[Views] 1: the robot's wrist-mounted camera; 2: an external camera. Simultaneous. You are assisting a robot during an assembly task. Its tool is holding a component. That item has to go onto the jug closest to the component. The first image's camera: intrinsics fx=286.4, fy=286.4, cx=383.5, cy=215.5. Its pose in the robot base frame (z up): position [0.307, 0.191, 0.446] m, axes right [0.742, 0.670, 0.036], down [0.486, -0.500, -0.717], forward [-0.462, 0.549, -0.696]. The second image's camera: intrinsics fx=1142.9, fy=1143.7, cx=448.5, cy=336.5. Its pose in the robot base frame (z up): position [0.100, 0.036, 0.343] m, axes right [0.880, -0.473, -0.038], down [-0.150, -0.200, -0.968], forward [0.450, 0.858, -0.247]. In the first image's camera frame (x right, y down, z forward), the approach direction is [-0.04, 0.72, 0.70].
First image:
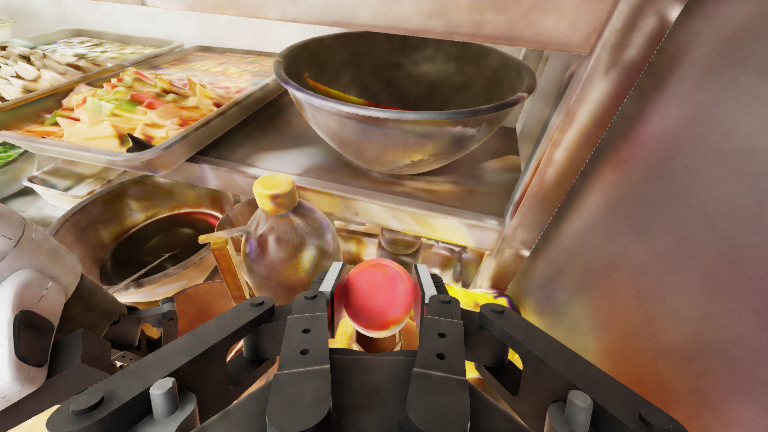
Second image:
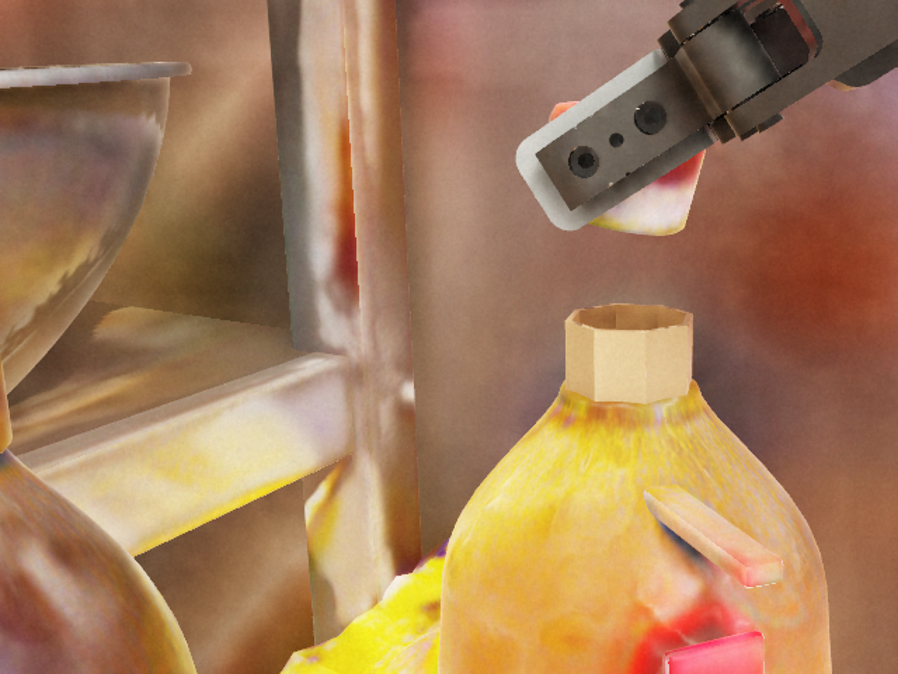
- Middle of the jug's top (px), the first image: (377, 331)
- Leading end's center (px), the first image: (378, 302)
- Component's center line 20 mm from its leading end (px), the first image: (379, 292)
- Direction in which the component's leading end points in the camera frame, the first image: [-0.02, 0.51, 0.86]
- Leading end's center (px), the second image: (606, 212)
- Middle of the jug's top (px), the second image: (629, 316)
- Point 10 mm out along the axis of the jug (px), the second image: (629, 274)
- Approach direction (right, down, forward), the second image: [0.04, 0.97, 0.25]
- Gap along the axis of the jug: 24.5 mm
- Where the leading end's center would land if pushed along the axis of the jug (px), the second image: (607, 315)
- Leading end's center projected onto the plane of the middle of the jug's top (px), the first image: (377, 323)
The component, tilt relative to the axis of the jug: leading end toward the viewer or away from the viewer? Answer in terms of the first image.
Away
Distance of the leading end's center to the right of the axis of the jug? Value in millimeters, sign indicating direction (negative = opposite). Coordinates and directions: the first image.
0.2
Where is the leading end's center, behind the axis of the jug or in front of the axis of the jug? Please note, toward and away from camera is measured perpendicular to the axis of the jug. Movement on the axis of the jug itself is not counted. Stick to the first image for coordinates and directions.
Behind
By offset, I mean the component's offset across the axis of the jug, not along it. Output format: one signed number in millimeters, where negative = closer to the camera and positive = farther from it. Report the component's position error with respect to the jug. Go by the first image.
5.3
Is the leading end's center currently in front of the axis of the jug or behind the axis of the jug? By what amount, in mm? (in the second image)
Behind, 1.4 mm
